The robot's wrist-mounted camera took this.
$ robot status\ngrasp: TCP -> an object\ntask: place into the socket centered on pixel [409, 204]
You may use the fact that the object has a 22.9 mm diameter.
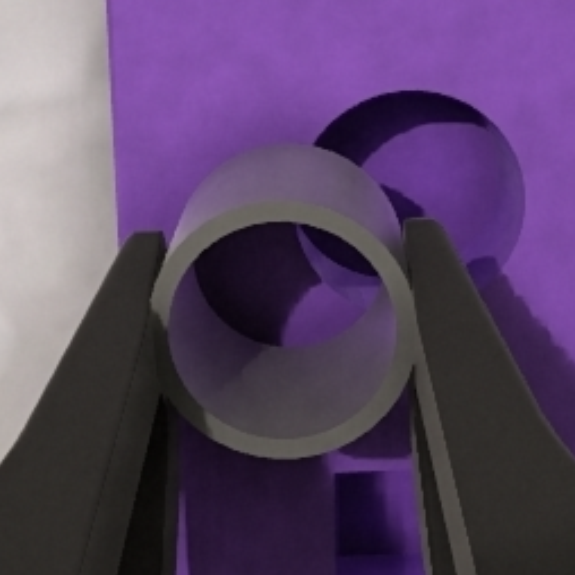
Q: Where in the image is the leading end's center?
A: (288, 255)
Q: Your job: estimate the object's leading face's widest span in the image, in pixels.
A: 229 px
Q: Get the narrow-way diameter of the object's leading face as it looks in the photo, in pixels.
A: 219 px
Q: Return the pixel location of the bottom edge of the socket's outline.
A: (407, 316)
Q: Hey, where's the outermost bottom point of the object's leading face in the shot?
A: (288, 364)
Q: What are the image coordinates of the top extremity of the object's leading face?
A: (289, 143)
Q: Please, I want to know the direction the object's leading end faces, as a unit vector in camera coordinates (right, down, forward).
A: [0.06, -0.21, 0.98]
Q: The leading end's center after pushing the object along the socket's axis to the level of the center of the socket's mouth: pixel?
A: (287, 247)
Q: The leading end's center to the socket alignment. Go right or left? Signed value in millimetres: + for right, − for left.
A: 12.5
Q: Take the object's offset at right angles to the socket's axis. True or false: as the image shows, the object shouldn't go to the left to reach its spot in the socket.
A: True
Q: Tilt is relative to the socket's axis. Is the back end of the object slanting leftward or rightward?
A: It slants leftward.
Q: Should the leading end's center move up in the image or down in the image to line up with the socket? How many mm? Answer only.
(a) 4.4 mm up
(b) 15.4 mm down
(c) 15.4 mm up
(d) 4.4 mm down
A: a
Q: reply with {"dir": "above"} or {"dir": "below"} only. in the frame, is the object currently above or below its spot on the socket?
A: {"dir": "below"}
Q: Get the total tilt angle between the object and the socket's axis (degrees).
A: 5°
